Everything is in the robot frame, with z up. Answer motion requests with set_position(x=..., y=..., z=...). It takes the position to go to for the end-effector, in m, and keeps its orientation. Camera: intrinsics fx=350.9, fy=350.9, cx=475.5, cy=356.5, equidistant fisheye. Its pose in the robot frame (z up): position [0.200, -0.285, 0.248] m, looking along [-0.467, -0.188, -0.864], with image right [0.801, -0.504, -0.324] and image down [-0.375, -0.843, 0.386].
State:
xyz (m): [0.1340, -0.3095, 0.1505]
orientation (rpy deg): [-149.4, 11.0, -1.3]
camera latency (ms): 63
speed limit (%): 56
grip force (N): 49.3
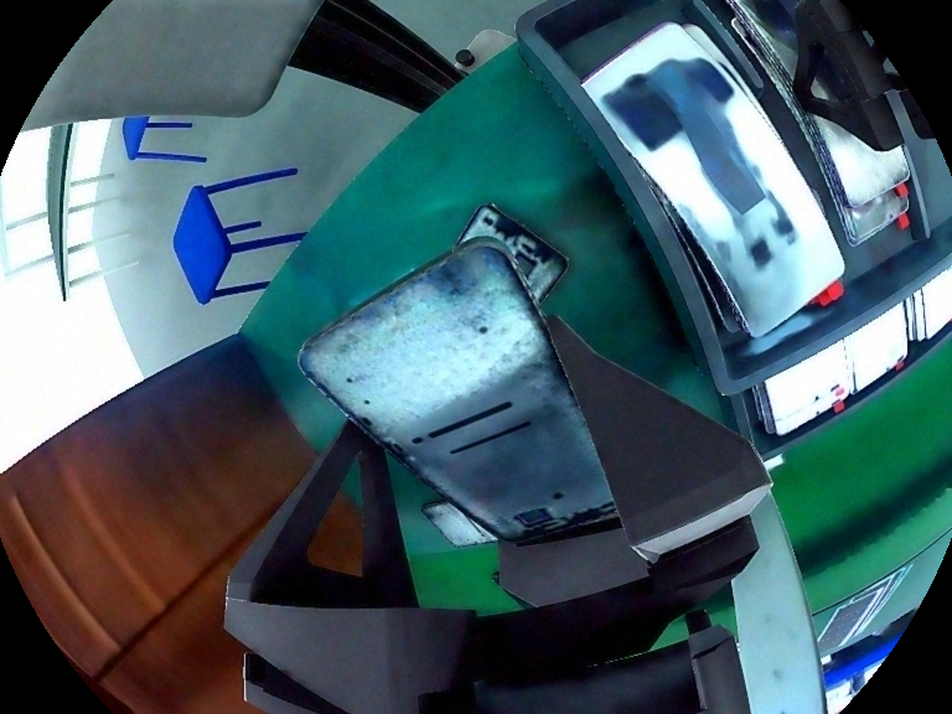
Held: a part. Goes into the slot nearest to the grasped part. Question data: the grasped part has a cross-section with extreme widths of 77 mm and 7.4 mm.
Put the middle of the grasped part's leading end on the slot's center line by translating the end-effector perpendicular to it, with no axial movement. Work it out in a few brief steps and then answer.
Now at [0.1340, -0.3095, 0.1505]
Move by [0.0015, -0.0012, 0.0017]
x: 0.1340 + 0.0015 = 0.1355
y: -0.3095 - 0.0012 = -0.3107
z: 0.1505 + 0.0017 = 0.1522
Answer: set_position(x=0.1355, y=-0.3107, z=0.1522)
